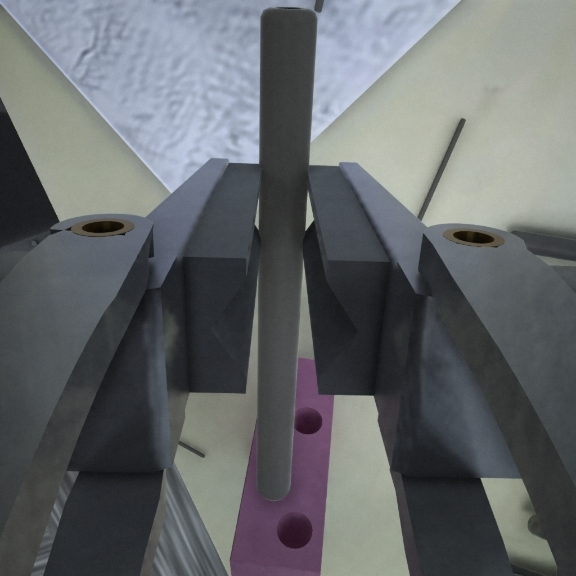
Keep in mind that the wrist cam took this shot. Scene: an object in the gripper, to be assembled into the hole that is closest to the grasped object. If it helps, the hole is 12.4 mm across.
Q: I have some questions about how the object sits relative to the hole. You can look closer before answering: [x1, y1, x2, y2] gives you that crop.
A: [170, 356, 390, 576]
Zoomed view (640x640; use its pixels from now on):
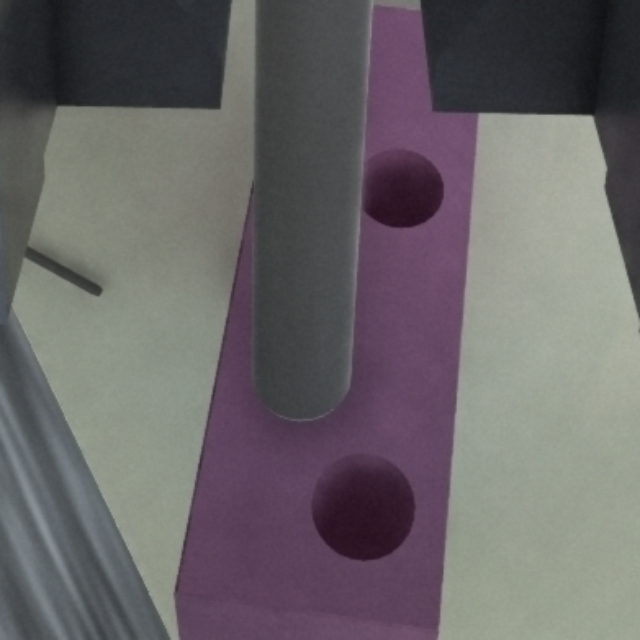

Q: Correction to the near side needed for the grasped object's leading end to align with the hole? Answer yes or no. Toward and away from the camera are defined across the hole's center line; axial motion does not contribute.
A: Yes

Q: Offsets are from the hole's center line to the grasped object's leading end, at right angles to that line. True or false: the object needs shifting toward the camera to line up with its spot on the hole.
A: True

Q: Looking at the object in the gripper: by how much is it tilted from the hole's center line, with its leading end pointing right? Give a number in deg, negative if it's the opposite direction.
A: +1.1

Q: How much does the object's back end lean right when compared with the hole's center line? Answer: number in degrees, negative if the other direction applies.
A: -1.1

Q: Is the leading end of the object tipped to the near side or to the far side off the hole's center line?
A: Near side

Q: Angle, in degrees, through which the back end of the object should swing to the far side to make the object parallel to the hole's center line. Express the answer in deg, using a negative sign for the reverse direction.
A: -14.4

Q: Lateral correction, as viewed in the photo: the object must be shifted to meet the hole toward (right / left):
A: Right

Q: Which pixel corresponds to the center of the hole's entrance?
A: (363, 505)

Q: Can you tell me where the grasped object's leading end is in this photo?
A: (300, 385)

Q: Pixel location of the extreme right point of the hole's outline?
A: (415, 510)

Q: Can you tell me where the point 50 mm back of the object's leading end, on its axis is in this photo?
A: (312, 36)

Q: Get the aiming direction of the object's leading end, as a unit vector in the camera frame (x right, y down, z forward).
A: [-0.04, 0.86, 0.52]

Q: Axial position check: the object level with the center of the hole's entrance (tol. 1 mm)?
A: No

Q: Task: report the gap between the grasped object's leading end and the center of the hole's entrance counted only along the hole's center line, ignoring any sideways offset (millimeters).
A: 23.1 mm

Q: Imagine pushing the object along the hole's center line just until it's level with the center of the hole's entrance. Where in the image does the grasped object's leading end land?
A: (297, 466)
